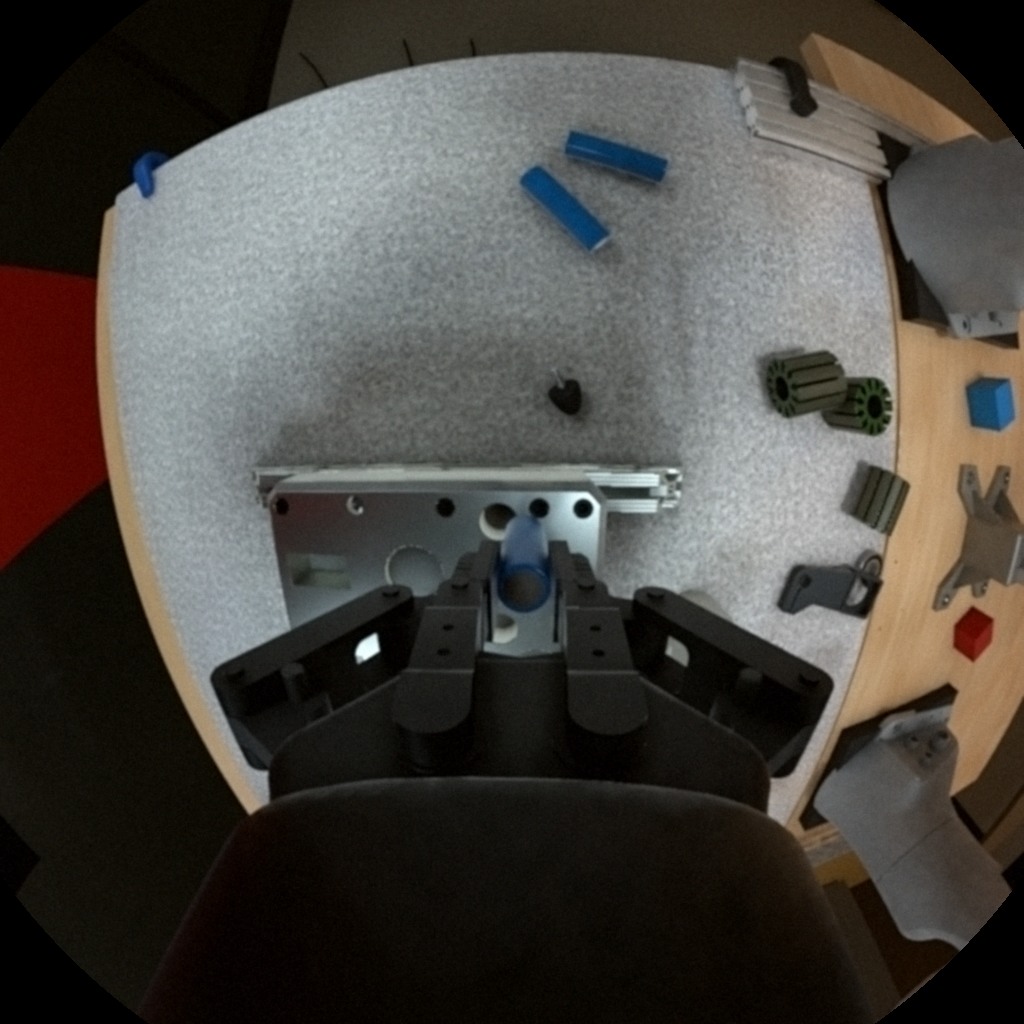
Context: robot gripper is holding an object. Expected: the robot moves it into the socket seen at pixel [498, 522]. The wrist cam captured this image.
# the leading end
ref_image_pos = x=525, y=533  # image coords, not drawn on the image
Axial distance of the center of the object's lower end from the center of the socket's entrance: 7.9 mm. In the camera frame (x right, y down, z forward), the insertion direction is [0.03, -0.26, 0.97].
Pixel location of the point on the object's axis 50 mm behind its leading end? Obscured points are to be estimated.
x=523, y=573
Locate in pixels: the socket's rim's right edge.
x=517, y=524
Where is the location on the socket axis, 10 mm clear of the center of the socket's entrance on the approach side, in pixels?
x=497, y=528
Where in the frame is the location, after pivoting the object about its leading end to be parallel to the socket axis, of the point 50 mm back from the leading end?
x=524, y=575
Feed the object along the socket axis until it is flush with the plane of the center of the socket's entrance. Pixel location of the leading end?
x=525, y=528
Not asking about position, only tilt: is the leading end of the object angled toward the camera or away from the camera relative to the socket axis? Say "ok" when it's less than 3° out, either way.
ok
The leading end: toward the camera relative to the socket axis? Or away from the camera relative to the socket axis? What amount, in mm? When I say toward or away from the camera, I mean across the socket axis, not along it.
away, 1 mm
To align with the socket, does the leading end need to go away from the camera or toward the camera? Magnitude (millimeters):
toward, 1 mm
